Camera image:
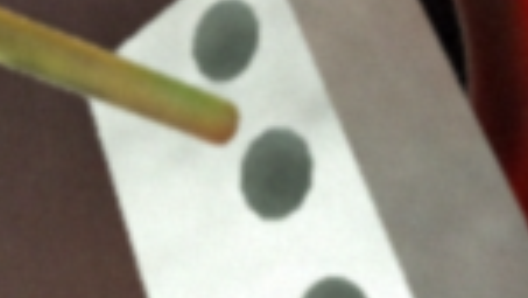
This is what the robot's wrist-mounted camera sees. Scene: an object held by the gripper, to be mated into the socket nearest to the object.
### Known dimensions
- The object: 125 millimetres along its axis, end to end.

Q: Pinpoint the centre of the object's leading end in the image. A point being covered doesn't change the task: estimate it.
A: (222, 123)
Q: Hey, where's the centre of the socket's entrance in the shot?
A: (275, 173)
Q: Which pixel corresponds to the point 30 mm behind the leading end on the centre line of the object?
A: (38, 50)
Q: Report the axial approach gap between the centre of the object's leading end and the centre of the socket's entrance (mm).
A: 9 mm
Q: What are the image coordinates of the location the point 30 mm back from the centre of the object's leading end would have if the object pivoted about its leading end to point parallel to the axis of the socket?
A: (40, 65)
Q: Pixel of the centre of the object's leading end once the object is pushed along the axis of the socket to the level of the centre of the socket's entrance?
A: (269, 138)
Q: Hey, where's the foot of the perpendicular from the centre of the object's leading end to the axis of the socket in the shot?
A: (227, 158)
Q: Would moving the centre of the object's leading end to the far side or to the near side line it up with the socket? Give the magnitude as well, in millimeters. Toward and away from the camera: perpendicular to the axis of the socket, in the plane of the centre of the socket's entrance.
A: Near side, 2 mm
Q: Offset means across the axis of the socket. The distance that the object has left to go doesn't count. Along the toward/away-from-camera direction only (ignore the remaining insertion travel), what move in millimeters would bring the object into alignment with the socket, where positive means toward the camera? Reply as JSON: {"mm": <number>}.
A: {"mm": 2}
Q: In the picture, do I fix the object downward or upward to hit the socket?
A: Fix it downward in the picture.
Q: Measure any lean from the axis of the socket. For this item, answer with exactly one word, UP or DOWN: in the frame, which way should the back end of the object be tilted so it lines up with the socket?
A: DOWN
